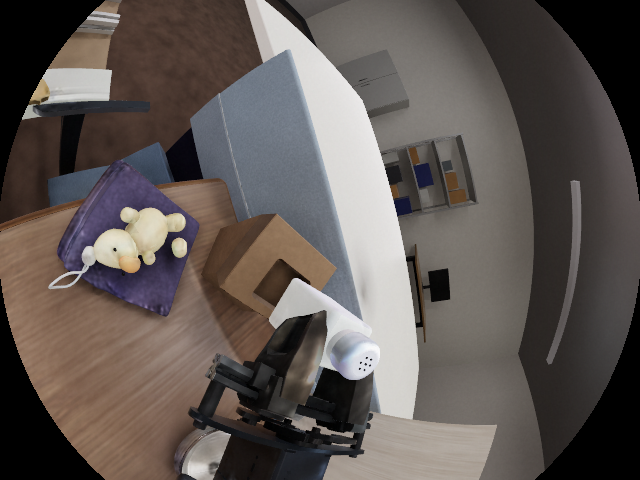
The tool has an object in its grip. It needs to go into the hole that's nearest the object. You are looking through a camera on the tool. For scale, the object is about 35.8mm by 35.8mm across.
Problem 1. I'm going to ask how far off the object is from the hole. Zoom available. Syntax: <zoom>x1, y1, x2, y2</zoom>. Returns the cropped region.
<zoom>200, 230, 400, 430</zoom>
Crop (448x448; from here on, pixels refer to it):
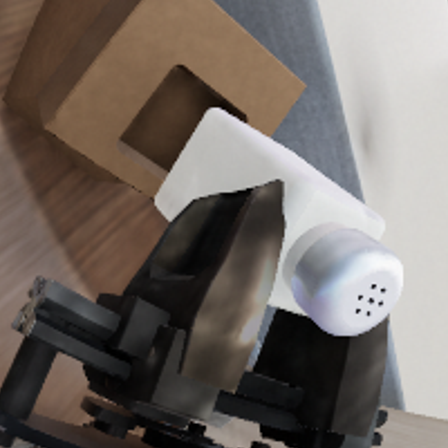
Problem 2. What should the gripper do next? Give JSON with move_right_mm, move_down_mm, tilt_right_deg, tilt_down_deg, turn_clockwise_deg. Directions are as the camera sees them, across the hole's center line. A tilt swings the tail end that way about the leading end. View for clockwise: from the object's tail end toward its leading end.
{"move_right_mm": -2.5, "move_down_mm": -6.2, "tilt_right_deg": 3, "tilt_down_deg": 2, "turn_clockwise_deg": 6}
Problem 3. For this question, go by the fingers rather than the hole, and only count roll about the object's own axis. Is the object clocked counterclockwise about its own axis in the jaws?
Yes
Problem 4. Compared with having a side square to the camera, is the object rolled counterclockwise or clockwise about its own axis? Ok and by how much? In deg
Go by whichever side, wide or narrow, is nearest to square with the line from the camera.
Counterclockwise, 13 deg
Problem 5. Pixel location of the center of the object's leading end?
(224, 176)
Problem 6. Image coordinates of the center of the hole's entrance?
(184, 133)
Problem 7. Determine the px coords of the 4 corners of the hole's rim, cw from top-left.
(177, 60), (251, 118), (192, 198), (112, 147)
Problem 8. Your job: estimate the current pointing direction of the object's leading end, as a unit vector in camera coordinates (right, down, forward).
[-0.44, -0.06, 0.90]
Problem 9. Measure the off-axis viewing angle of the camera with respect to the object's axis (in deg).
29 deg
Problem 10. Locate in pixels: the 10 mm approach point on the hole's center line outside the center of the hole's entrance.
(194, 141)
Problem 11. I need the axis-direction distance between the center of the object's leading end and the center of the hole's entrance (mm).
28.9 mm
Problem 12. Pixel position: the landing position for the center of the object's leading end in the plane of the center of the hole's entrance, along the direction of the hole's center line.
(192, 148)
